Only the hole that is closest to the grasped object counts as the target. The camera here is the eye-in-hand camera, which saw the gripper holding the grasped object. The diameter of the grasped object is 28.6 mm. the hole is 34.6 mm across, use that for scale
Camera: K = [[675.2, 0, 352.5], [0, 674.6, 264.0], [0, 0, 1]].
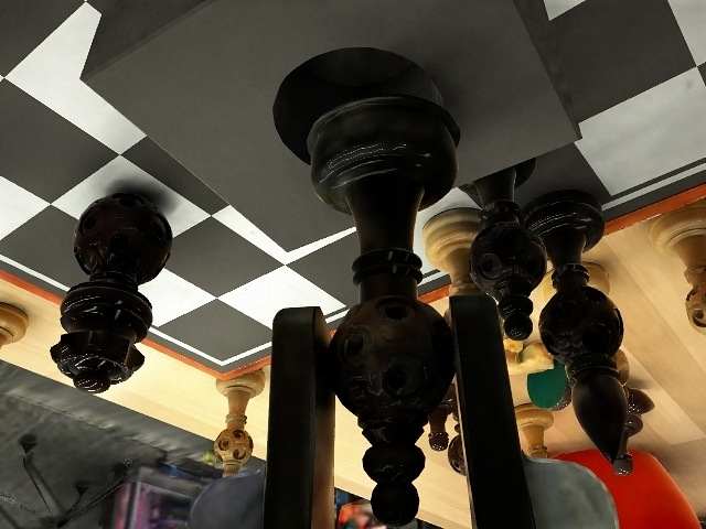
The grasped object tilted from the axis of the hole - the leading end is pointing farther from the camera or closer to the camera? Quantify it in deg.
closer, 11°
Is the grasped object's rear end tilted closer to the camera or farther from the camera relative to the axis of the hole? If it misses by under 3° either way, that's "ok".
farther
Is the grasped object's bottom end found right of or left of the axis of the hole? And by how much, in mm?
right, 5 mm
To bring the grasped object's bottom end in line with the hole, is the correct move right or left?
left
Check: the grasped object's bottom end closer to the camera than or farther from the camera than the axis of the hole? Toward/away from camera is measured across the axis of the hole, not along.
closer
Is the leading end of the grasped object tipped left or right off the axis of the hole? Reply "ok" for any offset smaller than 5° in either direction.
ok
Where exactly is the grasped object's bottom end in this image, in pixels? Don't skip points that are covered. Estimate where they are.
(383, 140)
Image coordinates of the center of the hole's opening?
(358, 118)
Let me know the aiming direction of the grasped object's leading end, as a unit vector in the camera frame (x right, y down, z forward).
[-0.02, -0.92, 0.40]
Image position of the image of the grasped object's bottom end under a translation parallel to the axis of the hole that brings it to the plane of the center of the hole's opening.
(381, 98)
